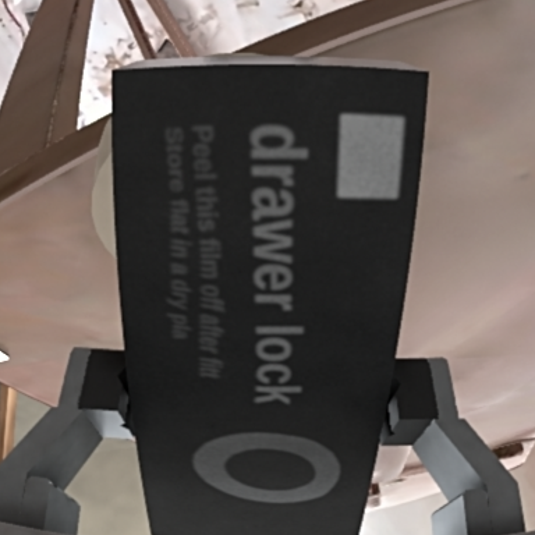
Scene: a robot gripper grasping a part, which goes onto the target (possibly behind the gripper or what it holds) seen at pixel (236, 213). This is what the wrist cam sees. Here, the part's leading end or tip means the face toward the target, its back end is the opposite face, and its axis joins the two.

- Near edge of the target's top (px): (220, 93)

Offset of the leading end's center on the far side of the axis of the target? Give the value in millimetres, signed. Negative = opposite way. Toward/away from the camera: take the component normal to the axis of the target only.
-1
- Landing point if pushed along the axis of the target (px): (231, 212)
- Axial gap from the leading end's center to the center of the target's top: 50 mm
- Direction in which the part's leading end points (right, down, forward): [-0.01, -0.47, 0.88]
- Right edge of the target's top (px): (375, 195)
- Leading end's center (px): (251, 352)

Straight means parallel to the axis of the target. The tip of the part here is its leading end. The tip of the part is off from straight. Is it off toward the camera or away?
away

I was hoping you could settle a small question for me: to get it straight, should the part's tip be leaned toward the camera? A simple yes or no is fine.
Yes

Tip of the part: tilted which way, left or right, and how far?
6° to the right

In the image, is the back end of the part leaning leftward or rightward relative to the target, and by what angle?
Leftward, 6°
